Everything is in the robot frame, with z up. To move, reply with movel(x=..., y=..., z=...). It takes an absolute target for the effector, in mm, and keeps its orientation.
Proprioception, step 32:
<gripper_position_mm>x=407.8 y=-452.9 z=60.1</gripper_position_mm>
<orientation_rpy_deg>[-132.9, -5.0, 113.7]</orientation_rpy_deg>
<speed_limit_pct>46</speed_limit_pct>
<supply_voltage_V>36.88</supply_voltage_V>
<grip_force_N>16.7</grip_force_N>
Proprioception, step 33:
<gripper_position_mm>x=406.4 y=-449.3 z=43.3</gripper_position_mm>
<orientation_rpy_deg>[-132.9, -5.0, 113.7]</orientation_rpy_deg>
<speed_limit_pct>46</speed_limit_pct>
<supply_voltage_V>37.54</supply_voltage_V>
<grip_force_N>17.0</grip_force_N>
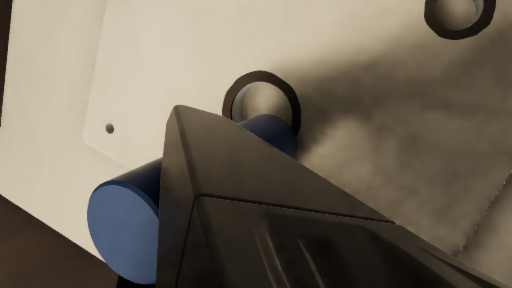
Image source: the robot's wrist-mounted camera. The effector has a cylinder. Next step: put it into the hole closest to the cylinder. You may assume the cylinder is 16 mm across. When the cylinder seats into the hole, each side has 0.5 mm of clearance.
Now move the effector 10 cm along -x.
movel(x=306.4, y=-449.3, z=43.3)
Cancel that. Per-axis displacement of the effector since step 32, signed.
x=-1.4 y=3.6 z=-16.8
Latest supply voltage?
37.54 V
